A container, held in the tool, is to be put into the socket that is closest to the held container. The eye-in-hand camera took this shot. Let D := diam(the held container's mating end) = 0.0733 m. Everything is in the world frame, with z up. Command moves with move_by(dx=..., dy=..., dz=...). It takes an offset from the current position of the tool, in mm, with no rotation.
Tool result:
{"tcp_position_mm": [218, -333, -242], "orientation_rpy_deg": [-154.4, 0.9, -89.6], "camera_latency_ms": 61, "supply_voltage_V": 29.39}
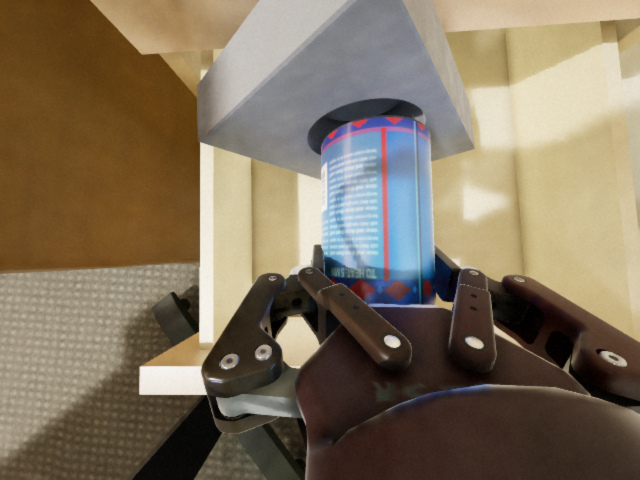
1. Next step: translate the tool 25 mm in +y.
move_by(dx=0, dy=25, dz=0)
